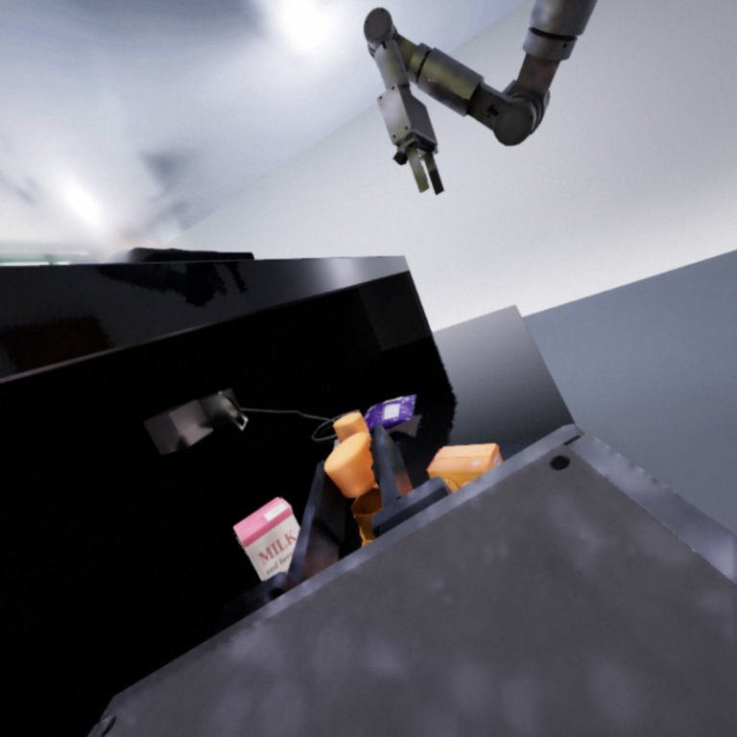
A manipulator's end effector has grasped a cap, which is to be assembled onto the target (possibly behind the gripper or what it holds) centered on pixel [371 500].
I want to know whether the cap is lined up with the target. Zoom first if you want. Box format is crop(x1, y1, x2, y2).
crop(320, 410, 450, 540)
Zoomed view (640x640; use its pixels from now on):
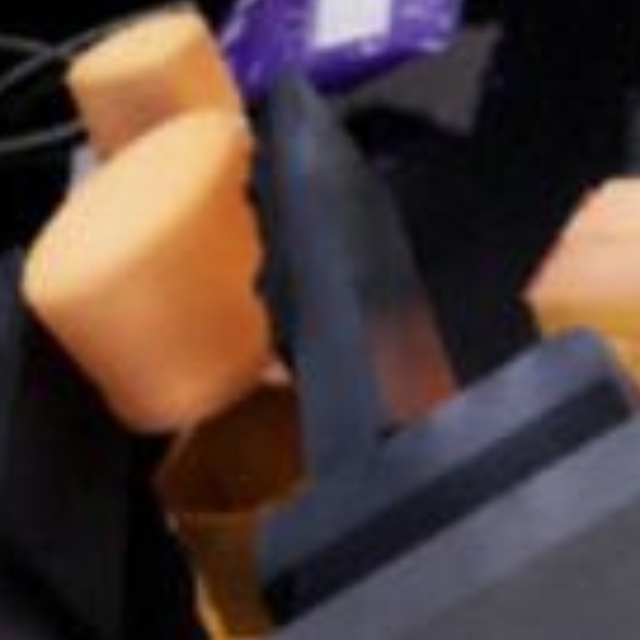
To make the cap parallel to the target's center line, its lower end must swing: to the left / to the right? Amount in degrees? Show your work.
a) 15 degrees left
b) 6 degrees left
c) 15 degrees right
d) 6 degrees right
Lower end at (228, 322)
10 mm back along its center line: (174, 257)
If it were straight, that would be at (195, 245)
The difference has a component of 23.8 px to the left
At about 9.1 px/mm, that's 23.8 / 9.1 = 2.6 mm
Its back end leans asin(2.6 / 10) = 15° that way, so its lower end points to the right
Answer: a
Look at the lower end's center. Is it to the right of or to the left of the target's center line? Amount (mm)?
right, 2.7 mm
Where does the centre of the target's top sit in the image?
(255, 444)
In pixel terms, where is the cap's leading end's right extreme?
(335, 233)
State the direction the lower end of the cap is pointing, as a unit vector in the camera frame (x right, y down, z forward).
[0.60, 0.78, 0.19]
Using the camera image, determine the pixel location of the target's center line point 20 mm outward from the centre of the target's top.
(188, 290)
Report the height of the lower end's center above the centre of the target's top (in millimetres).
13.3 mm
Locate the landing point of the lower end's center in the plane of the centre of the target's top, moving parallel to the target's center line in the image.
(271, 422)
